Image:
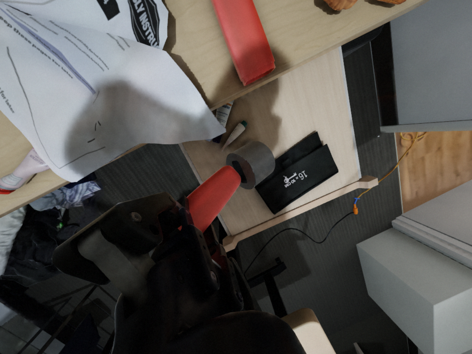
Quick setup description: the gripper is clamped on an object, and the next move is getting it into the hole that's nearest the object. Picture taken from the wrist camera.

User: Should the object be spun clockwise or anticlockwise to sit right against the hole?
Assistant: clockwise
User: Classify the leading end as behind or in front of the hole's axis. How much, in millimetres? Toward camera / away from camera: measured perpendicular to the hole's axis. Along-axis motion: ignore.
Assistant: Can't tell exactly from this view: somewhere between 10 mm in front and 2 mm behind. I'd look again from closer, or from another side.
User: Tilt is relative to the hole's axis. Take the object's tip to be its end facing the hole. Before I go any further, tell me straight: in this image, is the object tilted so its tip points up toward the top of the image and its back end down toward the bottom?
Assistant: Yes
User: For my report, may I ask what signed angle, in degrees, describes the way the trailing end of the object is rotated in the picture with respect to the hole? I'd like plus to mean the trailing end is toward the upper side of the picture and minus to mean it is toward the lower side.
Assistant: -12°
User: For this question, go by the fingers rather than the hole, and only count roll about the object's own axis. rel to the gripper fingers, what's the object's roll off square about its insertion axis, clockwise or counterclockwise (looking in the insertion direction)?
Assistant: counterclockwise
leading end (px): [234, 171]
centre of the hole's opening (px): [239, 172]
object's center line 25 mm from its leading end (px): [224, 182]
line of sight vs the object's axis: 59°
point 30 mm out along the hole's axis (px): [224, 182]
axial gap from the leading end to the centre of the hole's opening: 8 mm
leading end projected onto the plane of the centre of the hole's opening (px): [238, 168]
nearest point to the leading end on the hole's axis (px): [235, 174]
